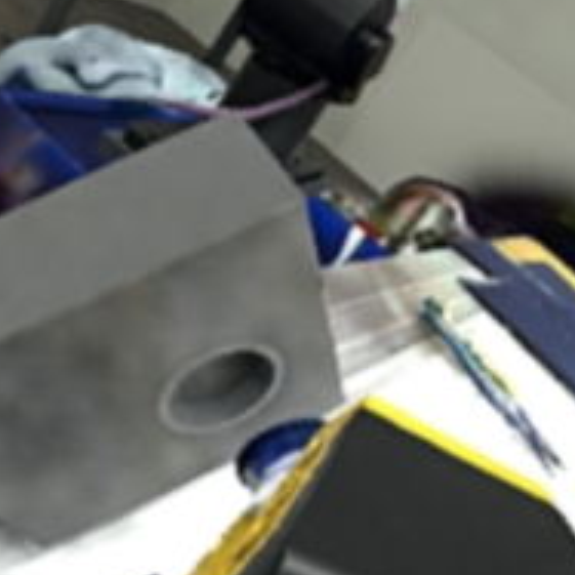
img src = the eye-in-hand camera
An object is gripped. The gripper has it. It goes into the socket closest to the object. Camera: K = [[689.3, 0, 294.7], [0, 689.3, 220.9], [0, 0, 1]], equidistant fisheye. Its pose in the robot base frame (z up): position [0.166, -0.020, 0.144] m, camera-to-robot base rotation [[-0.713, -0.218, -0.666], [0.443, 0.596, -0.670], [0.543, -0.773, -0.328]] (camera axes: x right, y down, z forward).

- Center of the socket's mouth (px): [222, 391]
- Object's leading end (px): [290, 454]
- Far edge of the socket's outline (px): [237, 416]
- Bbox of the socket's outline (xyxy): [168, 351, 275, 427]
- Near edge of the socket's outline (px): [206, 361]
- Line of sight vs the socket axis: 57°
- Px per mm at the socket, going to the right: 4.9
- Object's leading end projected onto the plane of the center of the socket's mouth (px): [249, 381]

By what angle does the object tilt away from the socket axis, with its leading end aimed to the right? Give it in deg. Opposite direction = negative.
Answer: 7

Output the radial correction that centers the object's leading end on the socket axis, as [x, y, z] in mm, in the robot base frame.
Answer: [4.8, 0.0, -3.4]

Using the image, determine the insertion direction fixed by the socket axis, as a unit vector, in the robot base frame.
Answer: [0.00, -1.00, 0.00]

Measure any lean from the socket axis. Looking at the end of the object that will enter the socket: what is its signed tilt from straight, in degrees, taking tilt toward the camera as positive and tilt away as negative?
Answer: -7°

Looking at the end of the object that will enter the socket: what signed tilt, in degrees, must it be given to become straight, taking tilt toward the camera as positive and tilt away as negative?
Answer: 7°

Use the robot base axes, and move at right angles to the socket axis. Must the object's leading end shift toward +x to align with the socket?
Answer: Yes

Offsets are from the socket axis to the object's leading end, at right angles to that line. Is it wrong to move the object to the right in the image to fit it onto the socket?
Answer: Yes

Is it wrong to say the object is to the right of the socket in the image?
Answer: No
